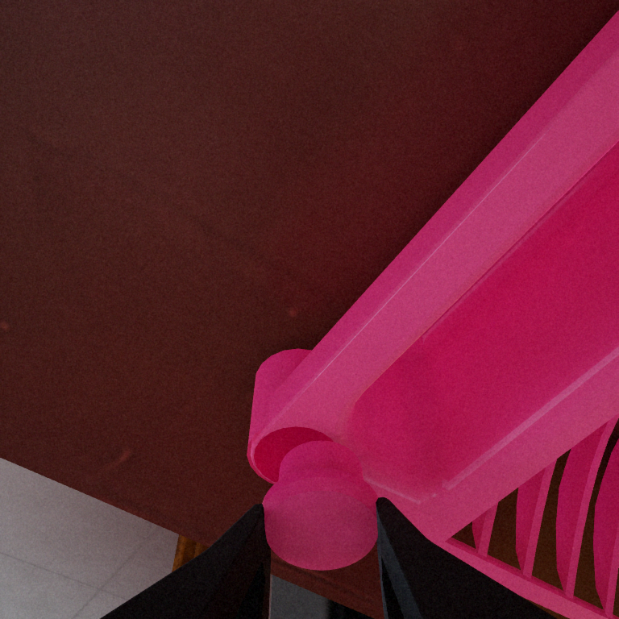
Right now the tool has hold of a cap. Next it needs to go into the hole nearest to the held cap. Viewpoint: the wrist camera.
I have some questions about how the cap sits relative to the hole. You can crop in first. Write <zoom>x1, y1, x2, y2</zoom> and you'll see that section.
<zoom>220, 380, 440, 600</zoom>
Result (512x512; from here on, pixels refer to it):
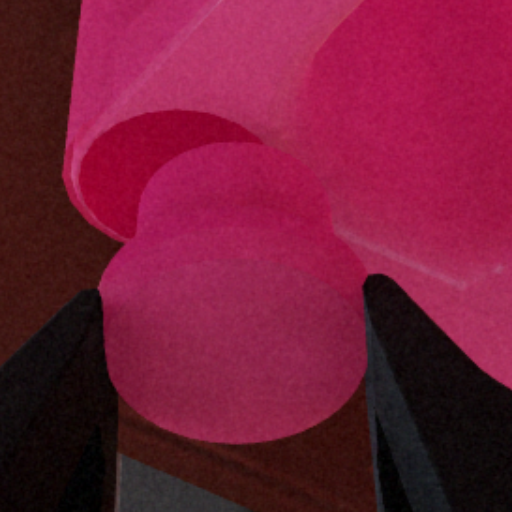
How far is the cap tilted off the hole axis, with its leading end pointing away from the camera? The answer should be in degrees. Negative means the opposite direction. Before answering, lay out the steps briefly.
Leading end at (234, 216)
20 mm back along its center line: (236, 355)
If it were straight, that would be at (237, 367)
The difference has a component of 11.2 px towards the camera
At about 6.07 px/mm, that's 11.2 / 6.07 = 1.8 mm
Its tail end leans asin(1.8 / 20) = 5° that way, so its leading end points away from the camera
Answer: 5
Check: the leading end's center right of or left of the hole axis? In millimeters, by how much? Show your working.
Leading end at (234, 216), hole at (178, 181)
Gap along the axis ≈ 7.2 mm
Pushed straight in, it lands at (233, 168)
Its miss has a component of 54.7 px right
Scale that way ≈ 8.43 px/mm
Offset = 54.7 / 8.43 = 6.5 mm
Answer: 6.5 mm right
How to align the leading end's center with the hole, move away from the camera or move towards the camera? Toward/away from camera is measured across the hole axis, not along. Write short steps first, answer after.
Leading end at (234, 216), hole at (178, 181)
Gap along the axis ≈ 7.2 mm
Pushed straight in, it lands at (233, 168)
Its miss has a component of 13.4 px towards the camera
Scale that way ≈ 5.85 px/mm
Offset = 13.4 / 5.85 = 2.3 mm
Answer: Away
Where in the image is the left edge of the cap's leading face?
(137, 215)
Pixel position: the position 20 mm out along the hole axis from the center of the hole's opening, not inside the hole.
(175, 322)
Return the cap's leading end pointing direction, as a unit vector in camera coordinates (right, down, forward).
[0.01, -0.49, 0.87]
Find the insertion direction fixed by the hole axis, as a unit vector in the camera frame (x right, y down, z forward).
[0.00, -0.57, 0.82]
